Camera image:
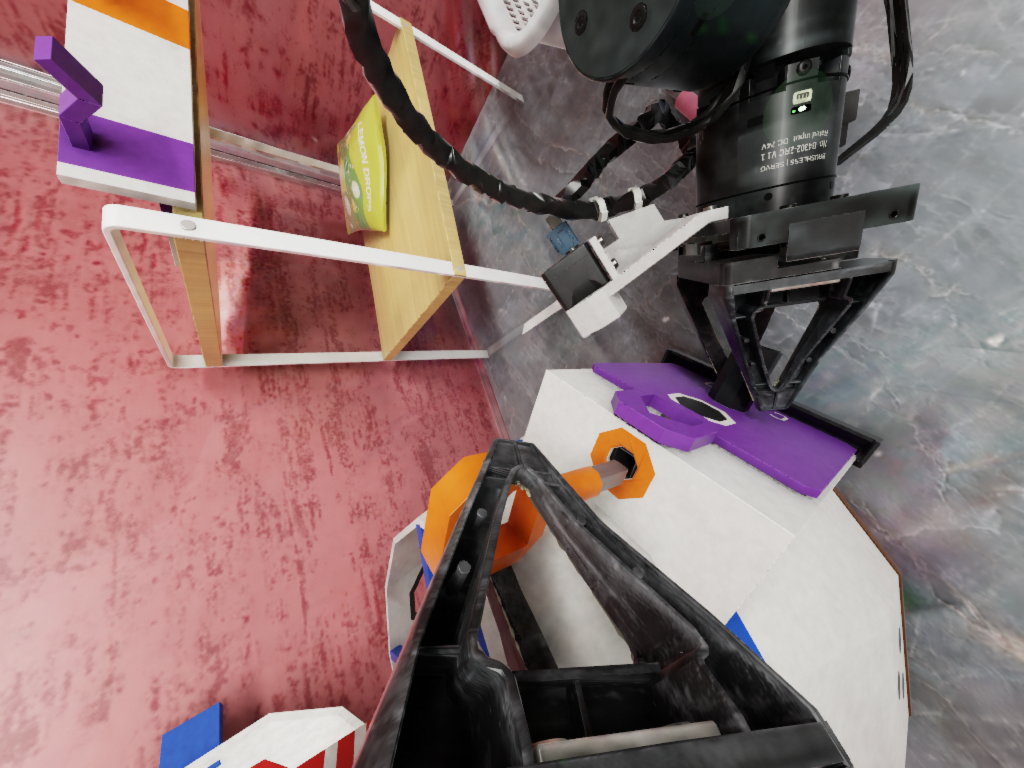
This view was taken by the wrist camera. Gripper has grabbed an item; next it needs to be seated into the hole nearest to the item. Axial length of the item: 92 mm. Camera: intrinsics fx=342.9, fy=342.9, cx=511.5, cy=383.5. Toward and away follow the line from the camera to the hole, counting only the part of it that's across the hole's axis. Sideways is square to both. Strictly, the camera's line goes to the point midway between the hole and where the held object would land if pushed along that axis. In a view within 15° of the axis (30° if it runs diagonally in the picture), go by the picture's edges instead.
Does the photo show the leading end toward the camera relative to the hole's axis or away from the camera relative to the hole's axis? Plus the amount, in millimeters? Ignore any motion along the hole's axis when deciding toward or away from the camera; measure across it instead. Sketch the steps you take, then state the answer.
Leading end at [621, 470], hole at [620, 463]
Gap along the axis ≈ 4.5 mm
Pushed straight in, it lands at [627, 468]
Its miss has a component of 4.6 px toward the camera
Scale that way ≈ 1.78 px/mm
Offset = 4.6 / 1.78 = 2.6 mm
So: 2.6 mm toward
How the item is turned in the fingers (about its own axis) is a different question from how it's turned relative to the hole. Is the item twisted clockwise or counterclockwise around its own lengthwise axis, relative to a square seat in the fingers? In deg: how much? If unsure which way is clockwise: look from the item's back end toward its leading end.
13° counterclockwise
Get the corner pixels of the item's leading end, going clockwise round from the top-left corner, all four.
[618, 459], [630, 468], [625, 481], [613, 472]
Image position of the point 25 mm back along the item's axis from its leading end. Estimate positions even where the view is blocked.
[585, 482]
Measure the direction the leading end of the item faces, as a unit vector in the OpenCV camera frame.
[0.79, -0.05, 0.62]
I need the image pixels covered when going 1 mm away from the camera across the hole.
1.8
